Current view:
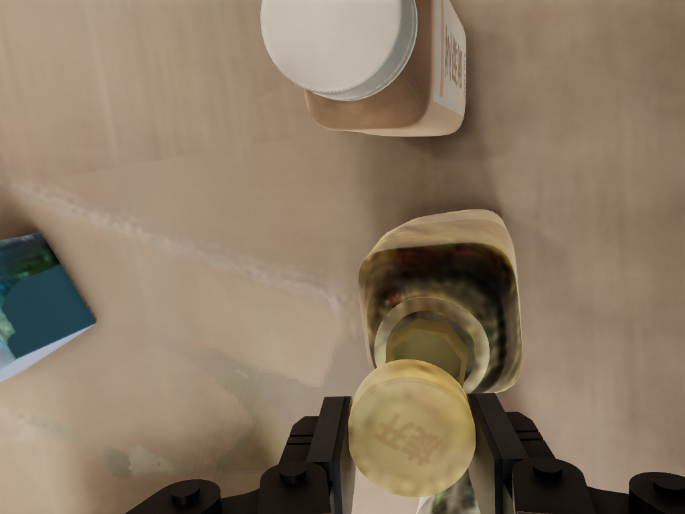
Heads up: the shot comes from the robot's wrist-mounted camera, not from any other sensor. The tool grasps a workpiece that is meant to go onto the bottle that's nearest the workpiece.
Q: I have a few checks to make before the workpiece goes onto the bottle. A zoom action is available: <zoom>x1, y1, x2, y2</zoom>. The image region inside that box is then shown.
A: <zoom>300, 274, 540, 514</zoom>
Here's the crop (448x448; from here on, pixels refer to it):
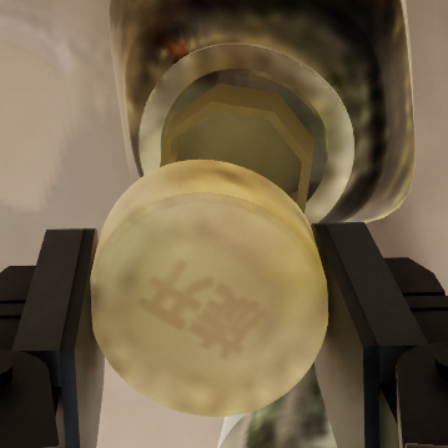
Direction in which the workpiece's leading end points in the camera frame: [0.06, -0.07, 1.00]
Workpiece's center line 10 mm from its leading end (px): (210, 290)
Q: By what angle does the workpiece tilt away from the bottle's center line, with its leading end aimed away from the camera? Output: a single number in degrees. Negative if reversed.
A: 8
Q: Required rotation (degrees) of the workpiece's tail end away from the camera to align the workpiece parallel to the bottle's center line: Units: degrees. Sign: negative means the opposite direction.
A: 8
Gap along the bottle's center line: 25.1 mm
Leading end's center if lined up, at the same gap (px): (214, 242)
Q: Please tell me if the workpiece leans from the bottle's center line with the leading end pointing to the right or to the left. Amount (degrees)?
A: Left, 8°
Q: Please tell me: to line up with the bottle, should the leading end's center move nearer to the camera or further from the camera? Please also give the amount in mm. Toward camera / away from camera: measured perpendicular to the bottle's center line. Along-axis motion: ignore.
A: Nearer, 3.4 mm
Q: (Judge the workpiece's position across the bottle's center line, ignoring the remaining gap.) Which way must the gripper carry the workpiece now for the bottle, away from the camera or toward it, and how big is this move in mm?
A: Toward the camera, 3.4 mm.
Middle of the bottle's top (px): (232, 176)
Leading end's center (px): (206, 264)
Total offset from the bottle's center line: 3.4 mm
